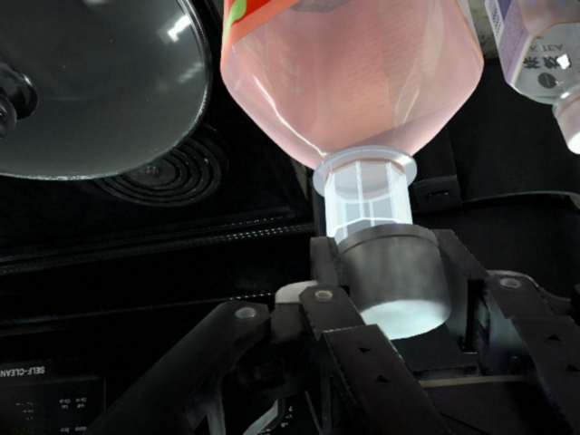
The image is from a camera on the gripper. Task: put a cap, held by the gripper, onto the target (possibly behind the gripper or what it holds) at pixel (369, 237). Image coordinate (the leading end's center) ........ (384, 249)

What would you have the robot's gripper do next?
Tilt the cap's rear end 4 degrees left and 5 degrees away from the camera, pivoting on its leading end. Move the cap 4.1 mm left and 1.4 mm toward the camera. Then slide it straight on.
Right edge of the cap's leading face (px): (437, 241)
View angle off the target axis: 64 degrees
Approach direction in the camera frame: [-0.02, -0.88, 0.48]
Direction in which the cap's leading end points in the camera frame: [-0.07, -0.82, 0.57]
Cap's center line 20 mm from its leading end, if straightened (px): (391, 312)
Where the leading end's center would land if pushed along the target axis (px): (382, 237)
